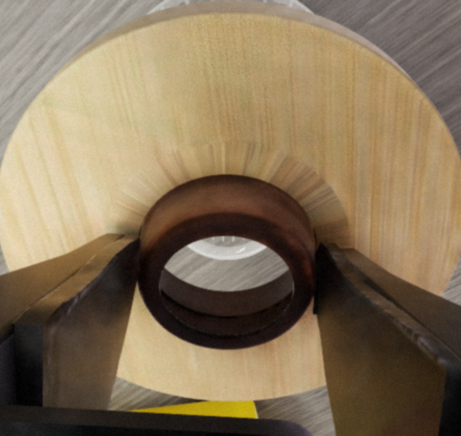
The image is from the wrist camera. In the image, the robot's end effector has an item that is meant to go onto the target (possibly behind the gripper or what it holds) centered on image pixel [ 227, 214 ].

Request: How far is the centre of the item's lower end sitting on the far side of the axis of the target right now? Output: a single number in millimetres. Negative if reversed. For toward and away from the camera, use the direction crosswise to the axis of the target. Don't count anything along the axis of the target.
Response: 3.0

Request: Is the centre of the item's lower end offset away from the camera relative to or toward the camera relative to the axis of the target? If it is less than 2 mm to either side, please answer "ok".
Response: away

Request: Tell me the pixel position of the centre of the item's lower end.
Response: [226, 227]

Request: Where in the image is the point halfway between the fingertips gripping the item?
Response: [223, 304]

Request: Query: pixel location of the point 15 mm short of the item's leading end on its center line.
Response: [226, 259]

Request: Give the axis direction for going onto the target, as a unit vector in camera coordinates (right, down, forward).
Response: [0.05, -0.54, 0.84]

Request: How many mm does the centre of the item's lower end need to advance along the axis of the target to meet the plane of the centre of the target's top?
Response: 2.1 mm

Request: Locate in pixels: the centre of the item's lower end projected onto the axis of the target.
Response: [227, 218]

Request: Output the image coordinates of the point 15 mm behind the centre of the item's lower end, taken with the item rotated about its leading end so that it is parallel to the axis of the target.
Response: [226, 259]

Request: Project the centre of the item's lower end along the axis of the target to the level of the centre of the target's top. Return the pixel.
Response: [226, 222]
